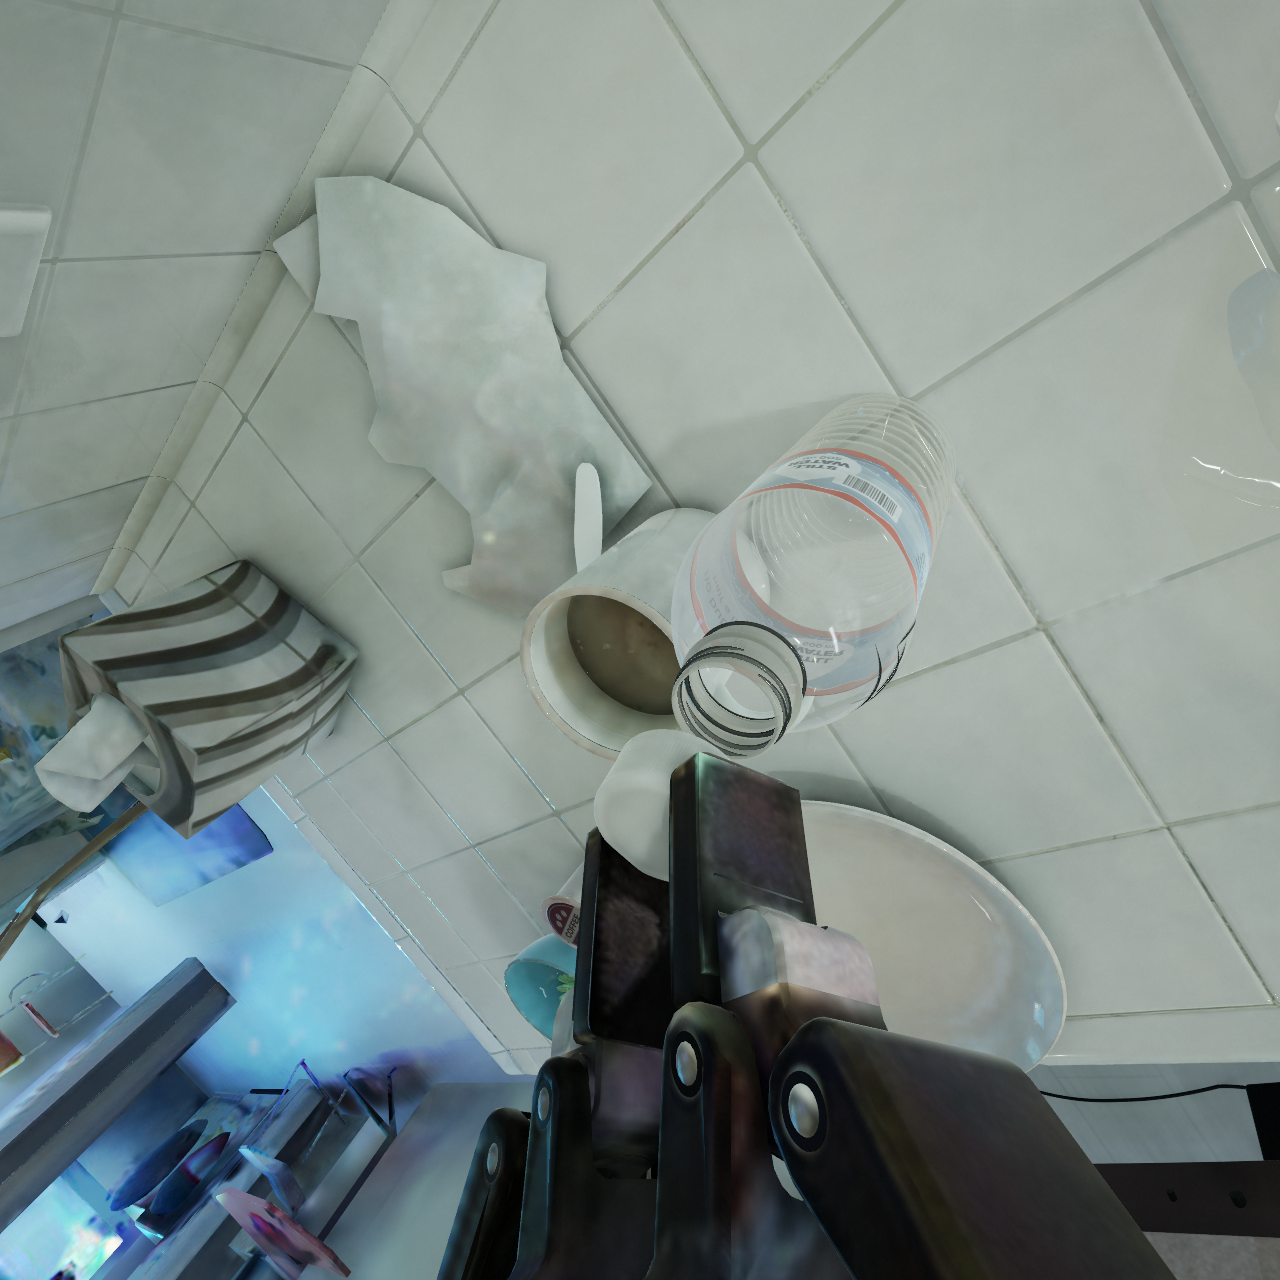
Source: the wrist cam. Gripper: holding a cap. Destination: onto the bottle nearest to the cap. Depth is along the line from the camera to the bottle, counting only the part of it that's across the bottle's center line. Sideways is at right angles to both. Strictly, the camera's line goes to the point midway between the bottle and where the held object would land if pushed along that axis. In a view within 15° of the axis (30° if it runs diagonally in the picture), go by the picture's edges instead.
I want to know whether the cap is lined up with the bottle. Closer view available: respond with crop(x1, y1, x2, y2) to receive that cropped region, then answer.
crop(580, 580, 900, 900)
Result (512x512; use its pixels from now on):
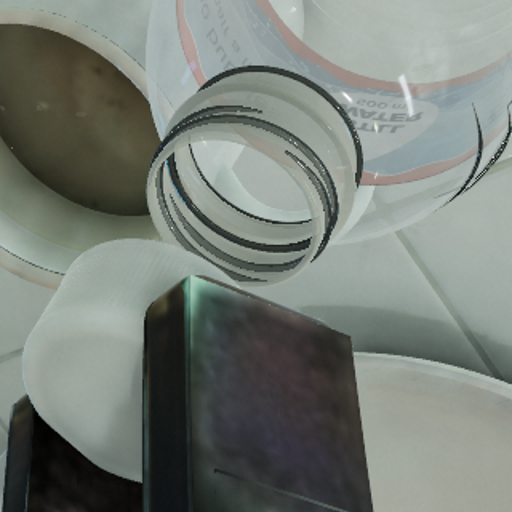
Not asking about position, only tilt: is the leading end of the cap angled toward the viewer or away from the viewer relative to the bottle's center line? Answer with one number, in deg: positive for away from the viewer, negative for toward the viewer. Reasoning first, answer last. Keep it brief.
Leading end at [163, 326]
10 mm back along its center line: [132, 387]
If it were straight, that would be at [128, 383]
The difference has a component of 1.6 px away from the viewer
At about 6.07 px/mm, that's 1.6 / 6.07 = 0.3 mm
Its rear end leans asin(0.3 / 10) = 2° that way, so its leading end points toward the viewer
So: -2
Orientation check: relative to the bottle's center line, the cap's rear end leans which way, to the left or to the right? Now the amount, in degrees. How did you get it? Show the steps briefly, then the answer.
Leading end at [163, 326]
10 mm back along its center line: [132, 387]
If it were straight, that would be at [128, 383]
The difference has a component of 5.1 px to the right
At about 9.25 px/mm, that's 5.1 / 9.25 = 0.6 mm
Its rear end leans asin(0.6 / 10) = 3° that way, so its leading end points to the left
So: 3 degrees right
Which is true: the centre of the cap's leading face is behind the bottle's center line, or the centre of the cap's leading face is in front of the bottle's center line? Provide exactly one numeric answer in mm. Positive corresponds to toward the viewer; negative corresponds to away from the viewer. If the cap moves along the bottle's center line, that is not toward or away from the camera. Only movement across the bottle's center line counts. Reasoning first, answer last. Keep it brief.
Leading end at [163, 326], bottle at [229, 214]
Gap along the axis ≈ 21.6 mm
Pushed straight on, it lands at [226, 225]
Its miss has a component of 11.0 px away from the viewer
Scale that way ≈ 5.88 px/mm
Offset = 11.0 / 5.88 = 1.9 mm
So: -1.9
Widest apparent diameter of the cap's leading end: 225 px
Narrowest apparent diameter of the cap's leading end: 151 px
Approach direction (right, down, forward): [0.43, -0.46, 0.78]
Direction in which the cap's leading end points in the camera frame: [0.39, -0.51, 0.77]
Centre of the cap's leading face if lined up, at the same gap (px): [166, 315]
